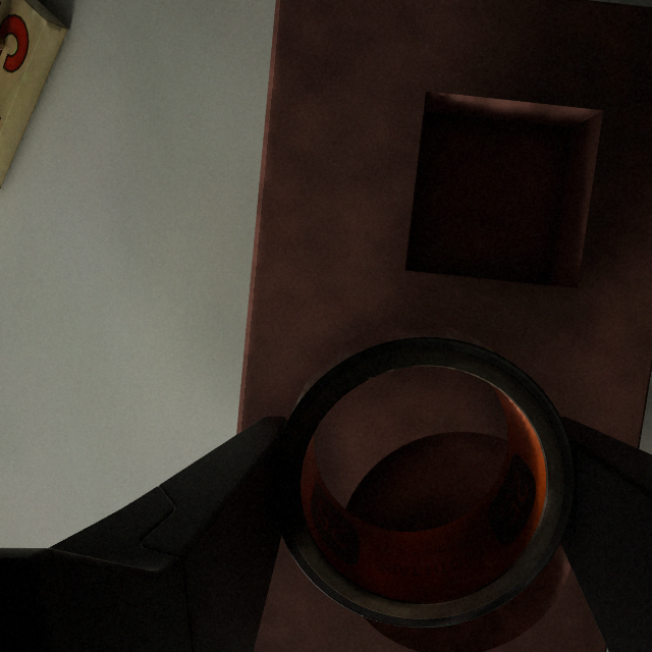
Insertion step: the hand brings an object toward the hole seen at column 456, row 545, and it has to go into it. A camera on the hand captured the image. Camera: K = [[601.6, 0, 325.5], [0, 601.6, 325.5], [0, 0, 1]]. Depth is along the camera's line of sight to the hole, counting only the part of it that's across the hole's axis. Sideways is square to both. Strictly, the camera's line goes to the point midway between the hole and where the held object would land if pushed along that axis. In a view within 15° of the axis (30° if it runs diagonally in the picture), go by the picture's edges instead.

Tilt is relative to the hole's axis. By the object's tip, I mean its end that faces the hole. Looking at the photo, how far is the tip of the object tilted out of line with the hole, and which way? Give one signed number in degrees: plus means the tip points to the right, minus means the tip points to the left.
2°

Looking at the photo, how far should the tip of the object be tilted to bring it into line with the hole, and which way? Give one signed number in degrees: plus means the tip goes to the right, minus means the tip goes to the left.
-2°

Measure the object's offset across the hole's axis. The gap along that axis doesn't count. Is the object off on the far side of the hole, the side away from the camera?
No
